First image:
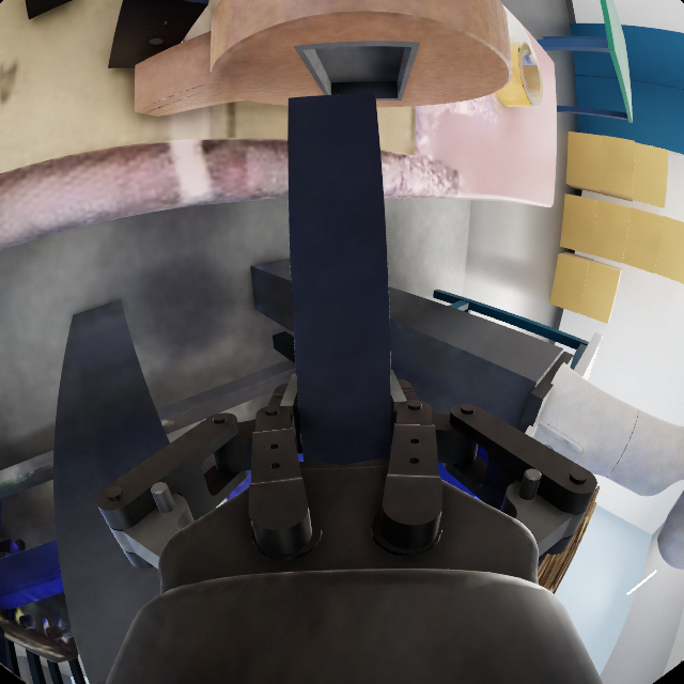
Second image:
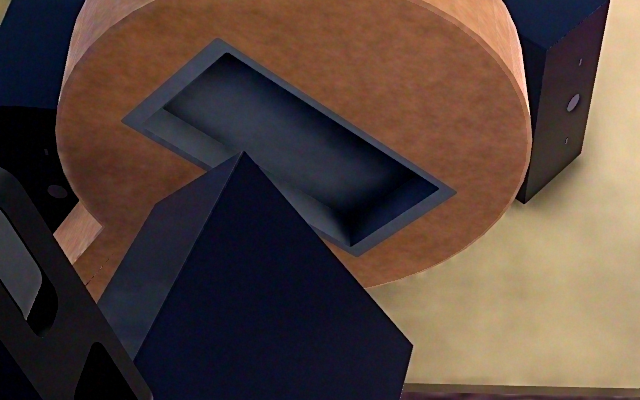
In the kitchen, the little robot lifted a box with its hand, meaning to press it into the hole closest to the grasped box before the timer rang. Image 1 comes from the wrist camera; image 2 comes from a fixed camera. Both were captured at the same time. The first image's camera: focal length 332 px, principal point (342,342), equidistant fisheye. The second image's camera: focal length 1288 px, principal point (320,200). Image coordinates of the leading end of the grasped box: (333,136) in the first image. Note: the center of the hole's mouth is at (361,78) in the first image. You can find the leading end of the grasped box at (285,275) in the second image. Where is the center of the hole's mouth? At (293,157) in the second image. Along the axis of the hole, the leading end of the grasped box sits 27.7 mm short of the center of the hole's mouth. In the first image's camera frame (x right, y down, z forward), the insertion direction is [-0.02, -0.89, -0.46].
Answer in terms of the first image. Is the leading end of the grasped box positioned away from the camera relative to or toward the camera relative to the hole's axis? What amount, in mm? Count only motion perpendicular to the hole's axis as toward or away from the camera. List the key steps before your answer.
The first image: leading end at (333,136), hole at (361,78)
The second image: leading end at (285,275), hole at (293,157)
Let g be the gap along the axis, d the offset away from the first image's camera, and s the offset to the right in the first image
s ≈ -14.2 mm
In the first image it looks 29.9 mm out along the axis: 0.95 g + 0.31 d + 0.01 s = 29.9
In the second image it looks -1.2 mm across the axis (right is positive): 0.71 d + 0.7 s = -1.2
Solving: g = 27.6 mm, d = 12.3 mm
Answer: 12.3 mm away
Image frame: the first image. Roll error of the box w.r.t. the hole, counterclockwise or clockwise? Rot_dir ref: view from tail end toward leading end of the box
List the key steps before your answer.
Across its leading end, its midline runs from (298,138) to (367,135)
Matched to the hole, that would run from (299,140) to (367,133)
So it's rolled about 7° clockwise
Answer: Clockwise
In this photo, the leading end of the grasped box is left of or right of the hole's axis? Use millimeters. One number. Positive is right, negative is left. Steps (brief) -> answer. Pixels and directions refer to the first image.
Leading end at (333,136), hole at (361,78)
Gap along the axis ≈ 27.7 mm
Pushed straight in, it lands at (331,85)
Its miss has a component of 30.0 px left
Scale that way ≈ 2.11 px/mm
Offset = 30.0 / 2.11 = 14.2 mm
Answer: -14.2
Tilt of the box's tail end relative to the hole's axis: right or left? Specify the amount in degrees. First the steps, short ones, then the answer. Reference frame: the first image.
Leading end at (333,136)
50 mm back along its center line: (337,230)
If it were straight, that would be at (335,231)
The difference has a component of 2.8 px right
At about 2.04 px/mm, that's 2.8 / 2.04 = 1.4 mm
Its tail end leans asin(1.4 / 50) = 2° that way, so its leading end points left
Answer: 2° right
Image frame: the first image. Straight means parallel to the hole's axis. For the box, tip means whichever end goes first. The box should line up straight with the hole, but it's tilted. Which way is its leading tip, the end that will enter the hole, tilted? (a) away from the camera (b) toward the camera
a
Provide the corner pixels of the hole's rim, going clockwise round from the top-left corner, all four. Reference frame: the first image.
(302,50), (411,47), (397,98), (331,99)
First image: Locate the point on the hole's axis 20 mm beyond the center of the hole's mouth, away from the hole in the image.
(362,116)
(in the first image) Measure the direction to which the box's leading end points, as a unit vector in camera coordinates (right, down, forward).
[-0.04, -0.99, -0.13]
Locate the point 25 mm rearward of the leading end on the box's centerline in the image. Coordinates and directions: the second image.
(262,331)
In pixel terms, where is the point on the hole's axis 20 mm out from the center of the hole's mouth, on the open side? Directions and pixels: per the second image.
(292,212)
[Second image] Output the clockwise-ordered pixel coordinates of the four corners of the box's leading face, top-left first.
(154,203), (243,148), (414,345), (323,388)
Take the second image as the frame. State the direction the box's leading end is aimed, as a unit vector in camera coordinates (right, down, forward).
[0.22, -0.55, 0.81]
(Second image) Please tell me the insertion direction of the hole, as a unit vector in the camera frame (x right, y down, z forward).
[0.01, -0.76, 0.64]
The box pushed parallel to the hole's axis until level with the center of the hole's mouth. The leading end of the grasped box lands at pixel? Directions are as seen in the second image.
(288,200)
